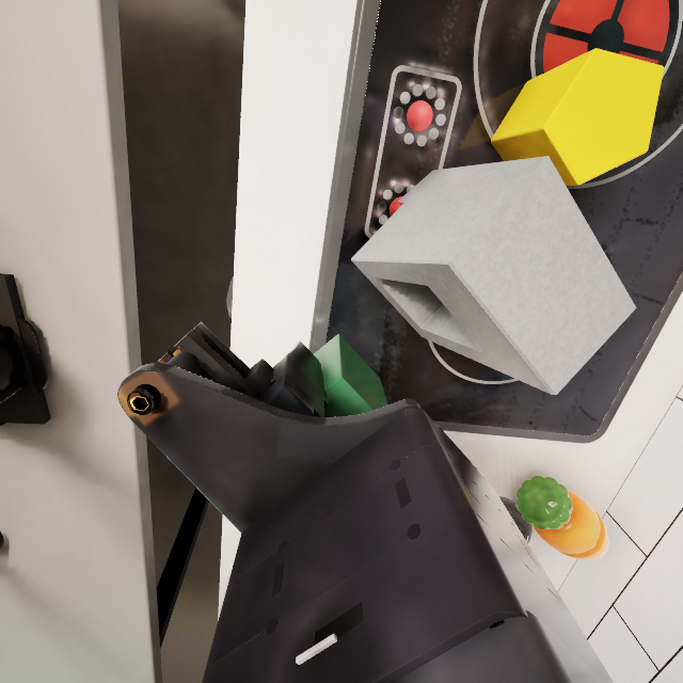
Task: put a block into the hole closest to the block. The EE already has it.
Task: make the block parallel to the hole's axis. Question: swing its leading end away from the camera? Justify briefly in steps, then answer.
If it were straight, the block would be seen about 90° from end-on
It's seen about 102° from end-on
Its tail end leans 102 - 90 = 12° away from the camera, so its leading end points towards the camera
Answer: yes
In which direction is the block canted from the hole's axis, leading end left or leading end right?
right
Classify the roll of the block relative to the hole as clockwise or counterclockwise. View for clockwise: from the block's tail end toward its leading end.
counterclockwise
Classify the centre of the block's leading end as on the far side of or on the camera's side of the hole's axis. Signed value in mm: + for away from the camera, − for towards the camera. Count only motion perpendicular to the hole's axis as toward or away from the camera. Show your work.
Leading end at (364, 377), hole at (423, 311)
Gap along the axis ≈ 31.5 mm
Pushed straight in, it lands at (426, 311)
Its miss has a component of 2.3 px towards the camera
Scale that way ≈ 0.69 px/mm
Offset = 2.3 / 0.69 = 3.3 mm
Answer: -3.3
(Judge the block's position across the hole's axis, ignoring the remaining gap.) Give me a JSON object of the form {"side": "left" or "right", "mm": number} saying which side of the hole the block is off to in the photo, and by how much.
{"side": "right", "mm": 0.8}
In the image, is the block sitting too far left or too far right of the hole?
Right
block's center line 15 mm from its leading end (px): (331, 403)
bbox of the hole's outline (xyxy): [374, 277, 485, 354]
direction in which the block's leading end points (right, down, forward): [0.76, -0.62, -0.20]
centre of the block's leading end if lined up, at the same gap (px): (363, 376)
